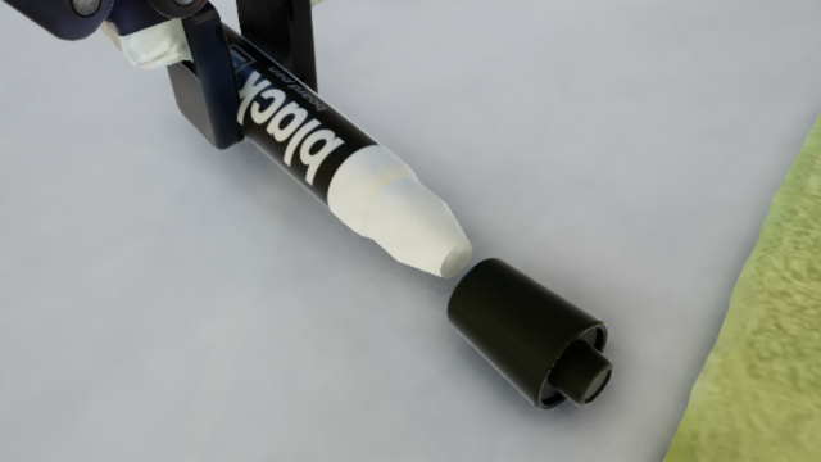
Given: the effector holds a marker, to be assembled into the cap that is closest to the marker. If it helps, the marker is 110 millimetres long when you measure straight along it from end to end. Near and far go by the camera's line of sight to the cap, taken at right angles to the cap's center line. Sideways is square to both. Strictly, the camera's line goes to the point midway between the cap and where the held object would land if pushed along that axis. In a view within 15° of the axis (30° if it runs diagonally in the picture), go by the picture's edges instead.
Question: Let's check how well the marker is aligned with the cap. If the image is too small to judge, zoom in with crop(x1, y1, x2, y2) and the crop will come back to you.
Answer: crop(340, 100, 590, 350)
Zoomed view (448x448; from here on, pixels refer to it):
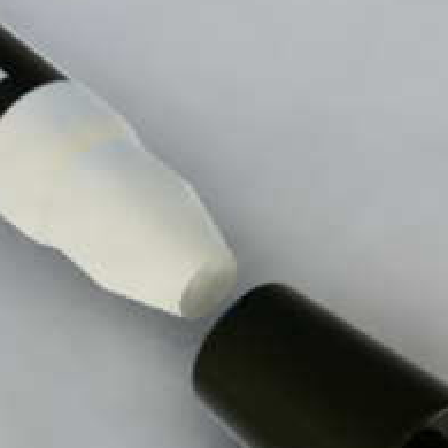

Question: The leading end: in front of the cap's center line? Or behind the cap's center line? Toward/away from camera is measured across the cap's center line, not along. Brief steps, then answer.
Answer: Leading end at [208, 287], cap at [245, 344]
Gap along the axis ≈ 5.7 mm
Pushed straight in, it lands at [247, 317]
Its miss has a component of 15.3 px toward the viewer
Scale that way ≈ 4.62 px/mm
Offset = 15.3 / 4.62 = 3.3 mm
So: in front
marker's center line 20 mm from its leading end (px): [86, 186]
